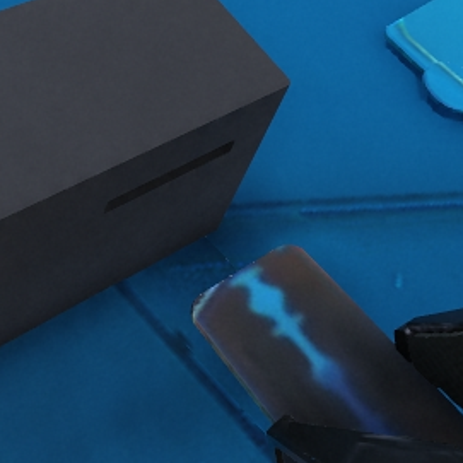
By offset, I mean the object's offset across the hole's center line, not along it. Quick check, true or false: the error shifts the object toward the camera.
True
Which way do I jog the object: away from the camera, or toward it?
away
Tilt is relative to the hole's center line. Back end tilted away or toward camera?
toward
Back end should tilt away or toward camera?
away
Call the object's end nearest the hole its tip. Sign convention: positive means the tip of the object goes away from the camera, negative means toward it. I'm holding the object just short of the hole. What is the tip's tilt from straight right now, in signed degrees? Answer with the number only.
3
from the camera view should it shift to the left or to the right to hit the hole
to the right
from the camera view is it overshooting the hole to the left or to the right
to the left
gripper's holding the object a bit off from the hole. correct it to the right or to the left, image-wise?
to the right
